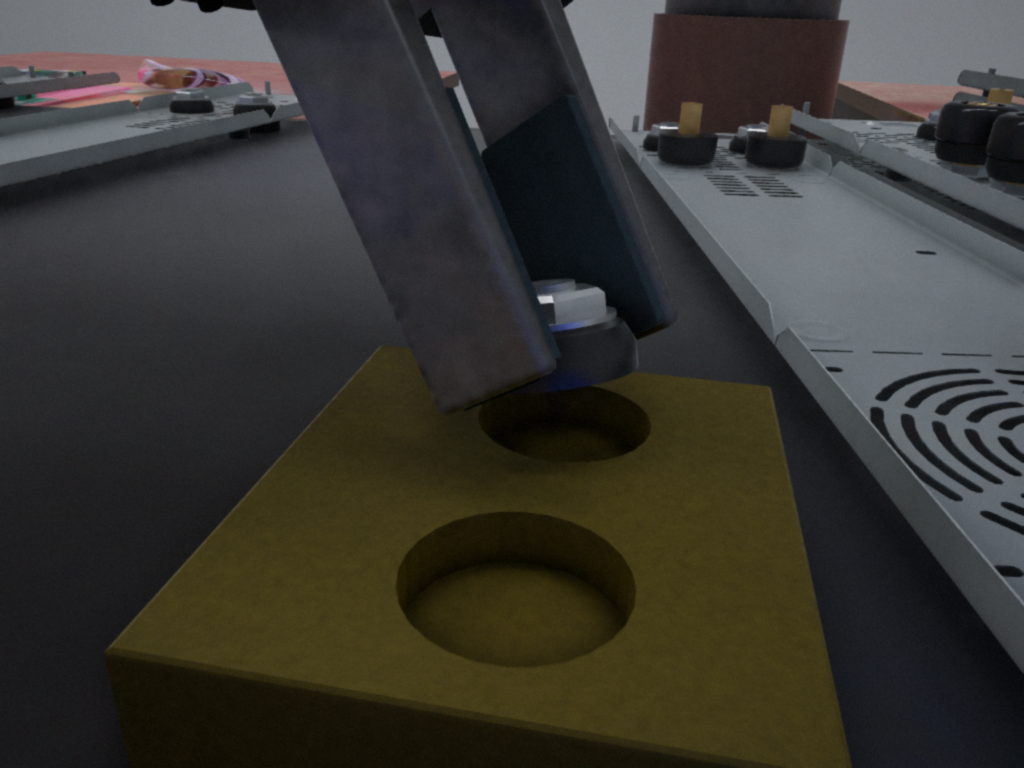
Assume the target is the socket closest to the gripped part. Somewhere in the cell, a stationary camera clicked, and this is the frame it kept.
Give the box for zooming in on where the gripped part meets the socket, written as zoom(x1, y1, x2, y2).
zoom(350, 170, 740, 560)
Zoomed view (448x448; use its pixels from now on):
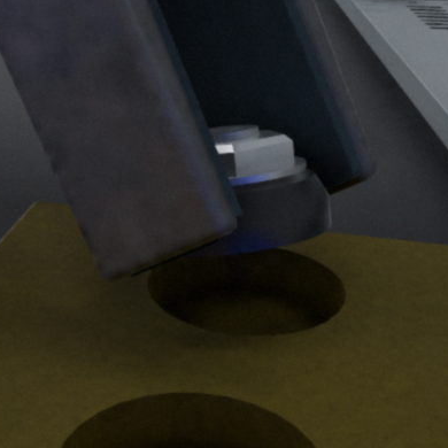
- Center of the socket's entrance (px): (246, 285)
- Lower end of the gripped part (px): (229, 232)
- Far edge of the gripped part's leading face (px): (234, 214)
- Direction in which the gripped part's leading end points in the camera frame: [0.11, 0.97, 0.20]
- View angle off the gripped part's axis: 79°
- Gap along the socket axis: 11 mm
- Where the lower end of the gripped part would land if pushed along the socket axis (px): (225, 296)

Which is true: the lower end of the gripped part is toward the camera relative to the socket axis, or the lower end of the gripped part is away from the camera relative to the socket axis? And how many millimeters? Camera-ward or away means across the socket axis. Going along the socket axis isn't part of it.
4 mm toward

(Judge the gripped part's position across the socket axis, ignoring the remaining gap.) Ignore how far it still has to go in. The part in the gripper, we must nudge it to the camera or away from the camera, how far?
Away from the camera, 4 mm.

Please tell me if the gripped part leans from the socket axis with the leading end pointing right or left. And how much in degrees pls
9° right

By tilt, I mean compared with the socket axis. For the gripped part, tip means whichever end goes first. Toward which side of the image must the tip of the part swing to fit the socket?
Left

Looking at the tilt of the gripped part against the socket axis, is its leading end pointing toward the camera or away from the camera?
Toward

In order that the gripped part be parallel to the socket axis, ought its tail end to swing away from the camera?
No
